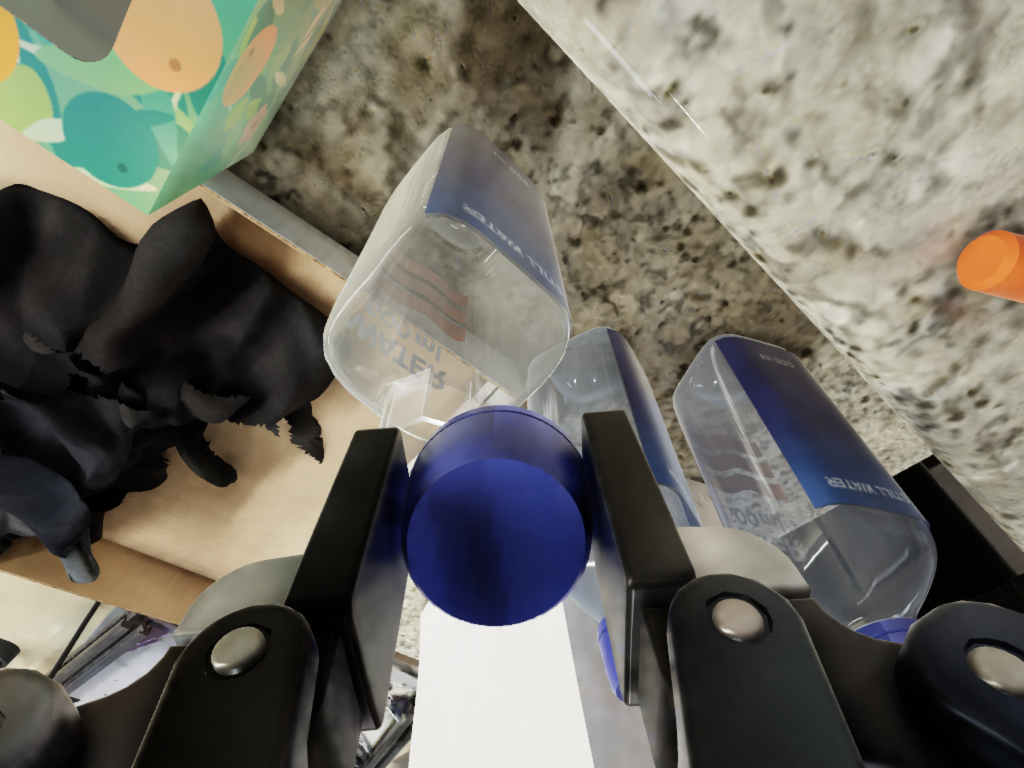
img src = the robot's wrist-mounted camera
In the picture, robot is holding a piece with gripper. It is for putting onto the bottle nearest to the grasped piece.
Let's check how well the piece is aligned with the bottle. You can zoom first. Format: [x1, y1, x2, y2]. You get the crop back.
[310, 220, 840, 750]
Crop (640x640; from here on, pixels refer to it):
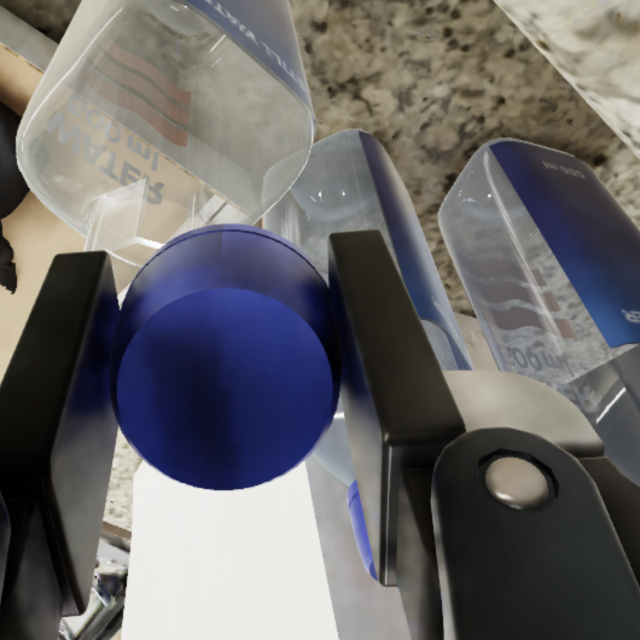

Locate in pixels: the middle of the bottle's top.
(144,291)

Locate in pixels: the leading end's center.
(228,326)

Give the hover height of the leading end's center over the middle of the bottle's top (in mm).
19.3

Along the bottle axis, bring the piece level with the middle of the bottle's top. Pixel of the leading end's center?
(228,240)

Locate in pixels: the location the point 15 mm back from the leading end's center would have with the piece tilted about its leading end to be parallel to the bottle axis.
(228,414)

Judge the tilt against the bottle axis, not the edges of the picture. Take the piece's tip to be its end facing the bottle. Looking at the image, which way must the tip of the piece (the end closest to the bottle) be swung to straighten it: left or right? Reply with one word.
left

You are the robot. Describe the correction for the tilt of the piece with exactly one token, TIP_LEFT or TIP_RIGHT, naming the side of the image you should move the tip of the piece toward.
TIP_LEFT

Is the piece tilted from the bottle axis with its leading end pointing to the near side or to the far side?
Far side

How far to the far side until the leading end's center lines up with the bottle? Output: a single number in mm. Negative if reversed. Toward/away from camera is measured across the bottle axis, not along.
+13.5

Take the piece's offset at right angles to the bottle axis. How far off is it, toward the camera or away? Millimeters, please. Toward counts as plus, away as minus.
+13.5 mm
